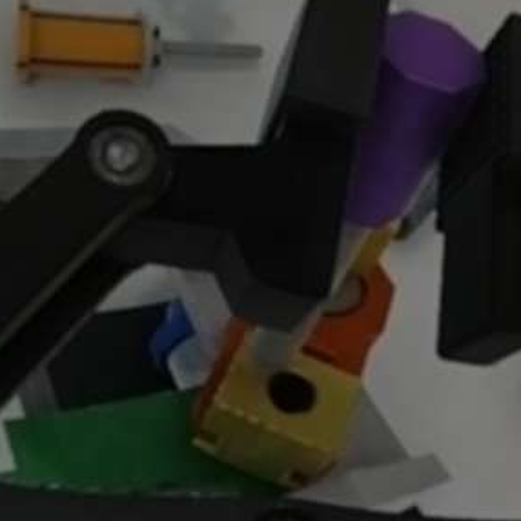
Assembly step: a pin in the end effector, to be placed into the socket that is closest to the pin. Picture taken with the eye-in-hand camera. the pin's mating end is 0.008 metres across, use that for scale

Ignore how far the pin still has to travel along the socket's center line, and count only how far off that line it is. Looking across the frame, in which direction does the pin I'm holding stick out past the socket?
To the left.
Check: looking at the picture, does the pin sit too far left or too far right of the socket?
Too far left
